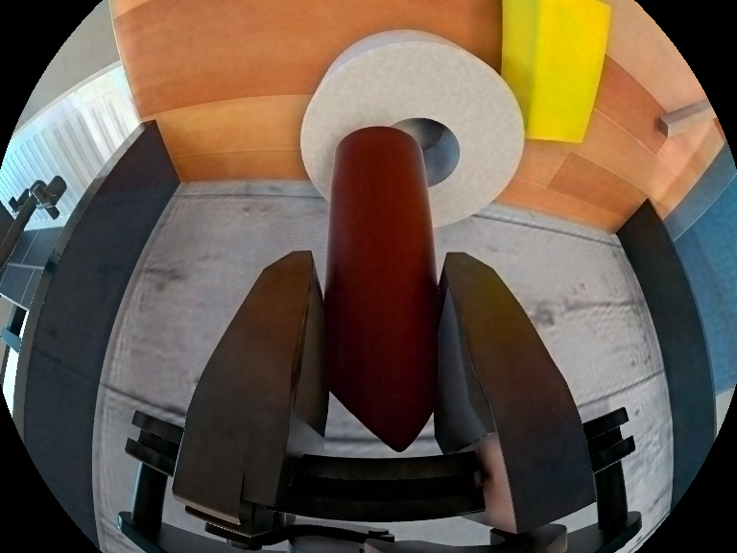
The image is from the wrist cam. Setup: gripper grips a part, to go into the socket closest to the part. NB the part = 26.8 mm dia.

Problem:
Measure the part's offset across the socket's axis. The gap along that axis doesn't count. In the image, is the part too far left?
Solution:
Yes

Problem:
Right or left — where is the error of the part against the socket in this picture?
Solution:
Left

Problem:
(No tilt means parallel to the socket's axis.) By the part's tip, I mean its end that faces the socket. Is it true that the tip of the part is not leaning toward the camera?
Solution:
No

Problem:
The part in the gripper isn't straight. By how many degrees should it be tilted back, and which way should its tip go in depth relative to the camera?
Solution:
15°, tip away from the camera

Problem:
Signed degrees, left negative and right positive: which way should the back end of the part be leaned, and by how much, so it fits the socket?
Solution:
+2°

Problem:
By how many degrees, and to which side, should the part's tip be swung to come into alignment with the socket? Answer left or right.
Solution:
2 degrees, left

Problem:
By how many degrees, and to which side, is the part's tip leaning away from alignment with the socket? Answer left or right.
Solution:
2 degrees, right

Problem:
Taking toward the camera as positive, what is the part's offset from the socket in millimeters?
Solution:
5.7 mm
